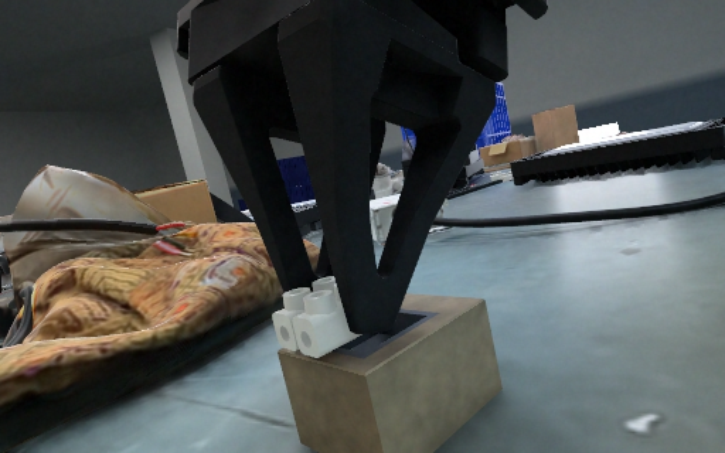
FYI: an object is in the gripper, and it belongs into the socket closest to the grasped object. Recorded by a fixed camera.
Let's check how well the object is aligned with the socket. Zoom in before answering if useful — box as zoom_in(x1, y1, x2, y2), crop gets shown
zoom_in(130, 93, 490, 453)
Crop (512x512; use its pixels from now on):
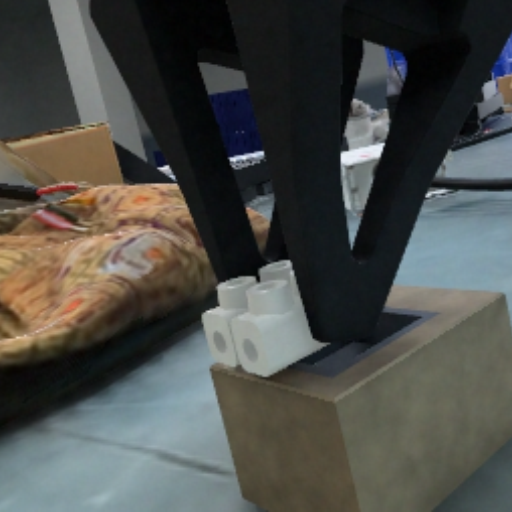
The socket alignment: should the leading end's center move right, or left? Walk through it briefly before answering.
Leading end at [288, 344], socket at [340, 334]
Gap along the axis ≈ 3.6 mm
Pushed straight in, it lands at [292, 361]
Its miss has a component of 52.9 px left
Scale that way ≈ 4.83 px/mm
Offset = 52.9 / 4.83 = 11.0 mm
=> right
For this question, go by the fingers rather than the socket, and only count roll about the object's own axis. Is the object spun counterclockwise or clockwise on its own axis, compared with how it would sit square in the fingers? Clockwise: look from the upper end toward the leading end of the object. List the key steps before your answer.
Across its leading end, its midline runs from [240, 369] to [331, 322]
Square in the fingers, that would run from [243, 370] to [328, 322]
So it's rolled about 5° clockwise
=> clockwise
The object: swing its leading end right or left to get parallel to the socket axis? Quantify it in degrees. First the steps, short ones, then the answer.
Leading end at [288, 344]
10 mm back along its center line: [277, 297]
If it were straight, that would be at [277, 297]
The difference has a component of 0.3 px right
At about 5.07 px/mm, that's 0.3 / 5.07 = 0.1 mm
Its upper end leans asin(0.1 / 10) = 1° that way, so its leading end points left
=> 1° right
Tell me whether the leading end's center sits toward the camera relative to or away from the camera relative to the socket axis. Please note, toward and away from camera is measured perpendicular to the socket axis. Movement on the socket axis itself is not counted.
toward
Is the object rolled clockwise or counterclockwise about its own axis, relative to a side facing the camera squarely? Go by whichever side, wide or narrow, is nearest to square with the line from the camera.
counterclockwise
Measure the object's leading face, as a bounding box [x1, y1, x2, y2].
[212, 317, 364, 378]
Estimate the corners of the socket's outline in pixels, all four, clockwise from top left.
[257, 353], [346, 307], [423, 316], [333, 369]
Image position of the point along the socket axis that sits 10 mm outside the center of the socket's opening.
[330, 290]
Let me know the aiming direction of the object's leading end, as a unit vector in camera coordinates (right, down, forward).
[0.21, 0.97, 0.13]
